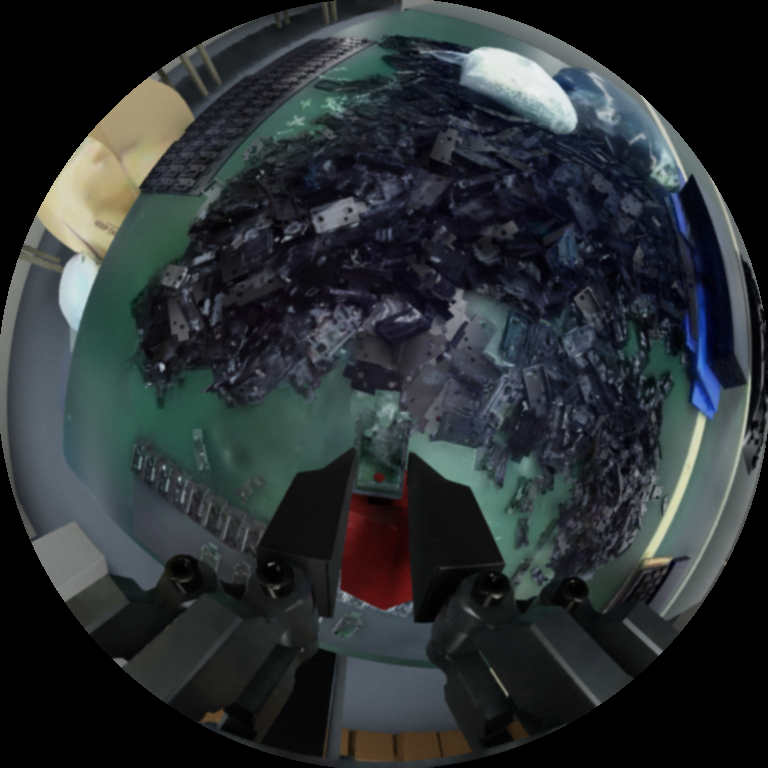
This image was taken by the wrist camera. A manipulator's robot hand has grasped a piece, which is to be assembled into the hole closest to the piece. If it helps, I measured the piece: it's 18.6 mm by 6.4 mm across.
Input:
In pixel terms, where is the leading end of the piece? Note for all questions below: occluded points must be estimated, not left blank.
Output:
[376, 493]
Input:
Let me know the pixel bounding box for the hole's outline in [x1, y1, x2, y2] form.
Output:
[367, 495, 420, 507]
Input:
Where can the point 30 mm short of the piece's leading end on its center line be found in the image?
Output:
[384, 413]
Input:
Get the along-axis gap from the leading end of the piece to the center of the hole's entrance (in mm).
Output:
5 mm
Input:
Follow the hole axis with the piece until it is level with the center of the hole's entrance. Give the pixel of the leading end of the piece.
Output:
[375, 504]
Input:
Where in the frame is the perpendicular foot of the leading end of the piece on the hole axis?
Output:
[395, 490]
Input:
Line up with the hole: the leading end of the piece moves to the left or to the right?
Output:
right
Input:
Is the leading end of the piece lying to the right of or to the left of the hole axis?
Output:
left
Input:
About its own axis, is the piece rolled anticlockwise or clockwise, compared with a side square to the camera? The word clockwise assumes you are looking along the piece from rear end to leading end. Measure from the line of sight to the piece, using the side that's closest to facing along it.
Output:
clockwise
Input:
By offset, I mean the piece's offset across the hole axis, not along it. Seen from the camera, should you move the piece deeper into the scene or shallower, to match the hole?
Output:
Deeper
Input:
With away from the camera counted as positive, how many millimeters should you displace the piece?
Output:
4 mm
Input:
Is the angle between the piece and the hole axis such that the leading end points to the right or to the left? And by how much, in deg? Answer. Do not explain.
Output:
right, 1°
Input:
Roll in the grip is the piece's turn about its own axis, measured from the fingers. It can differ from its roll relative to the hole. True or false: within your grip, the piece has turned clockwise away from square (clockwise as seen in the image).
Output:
True
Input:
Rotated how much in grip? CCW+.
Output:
-8°
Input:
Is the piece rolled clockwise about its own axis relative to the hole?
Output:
yes
